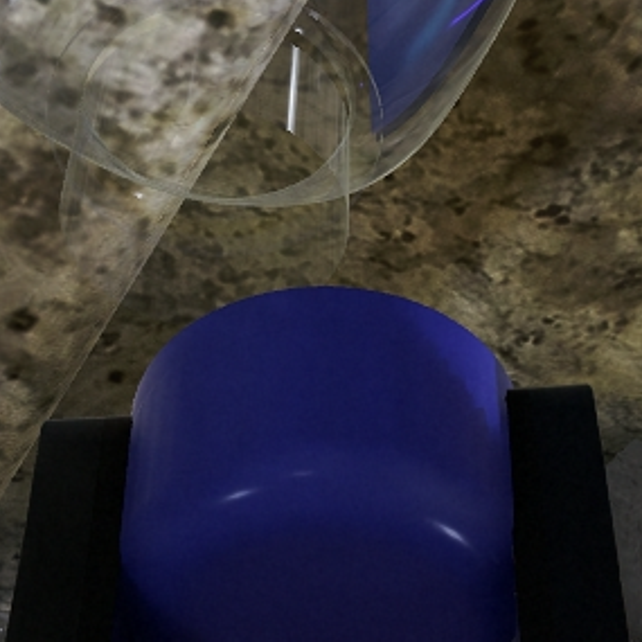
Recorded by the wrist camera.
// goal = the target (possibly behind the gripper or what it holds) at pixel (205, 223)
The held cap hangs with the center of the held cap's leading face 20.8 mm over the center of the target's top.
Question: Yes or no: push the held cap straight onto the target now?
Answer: No. Move the held cap 11.3 mm left and 3.4 mm toward the camera. Then push it straight on.
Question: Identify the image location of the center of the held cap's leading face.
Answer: (326, 428)
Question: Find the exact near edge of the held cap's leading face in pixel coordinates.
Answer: (341, 283)
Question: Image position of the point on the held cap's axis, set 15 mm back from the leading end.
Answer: (324, 574)
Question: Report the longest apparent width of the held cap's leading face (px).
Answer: 387
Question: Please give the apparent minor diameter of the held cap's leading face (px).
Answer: 271
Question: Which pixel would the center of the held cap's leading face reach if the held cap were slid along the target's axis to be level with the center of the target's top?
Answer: (330, 260)
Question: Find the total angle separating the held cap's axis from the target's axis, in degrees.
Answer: 1
